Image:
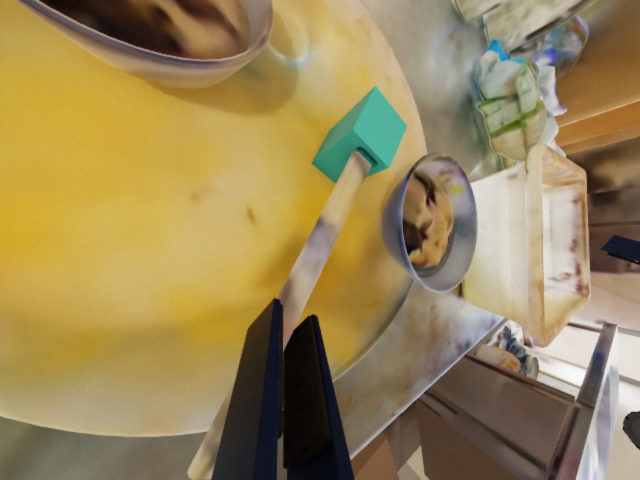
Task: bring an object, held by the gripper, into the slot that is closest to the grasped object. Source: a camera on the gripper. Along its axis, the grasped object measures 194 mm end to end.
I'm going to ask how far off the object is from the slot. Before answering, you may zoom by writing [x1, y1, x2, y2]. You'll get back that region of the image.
[290, 120, 400, 230]
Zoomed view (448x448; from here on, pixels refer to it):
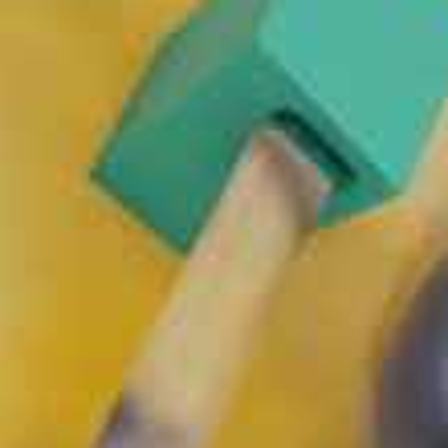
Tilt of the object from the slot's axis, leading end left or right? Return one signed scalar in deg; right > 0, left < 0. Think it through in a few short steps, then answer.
Leading end at (292, 162)
50 mm back along its center line: (175, 398)
If it were straight, that would be at (178, 400)
The difference has a component of 3.3 px left
At about 6.15 px/mm, that's 3.3 / 6.15 = 0.5 mm
Its rear end leans asin(0.5 / 50) = 1° that way, so its leading end points right
Final answer: +1
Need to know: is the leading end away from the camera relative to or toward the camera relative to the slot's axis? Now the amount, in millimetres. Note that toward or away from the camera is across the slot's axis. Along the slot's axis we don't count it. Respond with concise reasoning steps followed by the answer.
Leading end at (292, 162), slot at (309, 152)
Gap along the axis ≈ 1.9 mm
Pushed straight in, it lands at (296, 154)
Its miss has a component of 7.2 px away from the camera
Scale that way ≈ 4.04 px/mm
Offset = 7.2 / 4.04 = 1.8 mm
Final answer: away, 1.8 mm
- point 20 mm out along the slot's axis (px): (266, 243)
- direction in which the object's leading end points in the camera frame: [0.43, -0.87, 0.24]
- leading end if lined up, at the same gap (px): (305, 161)
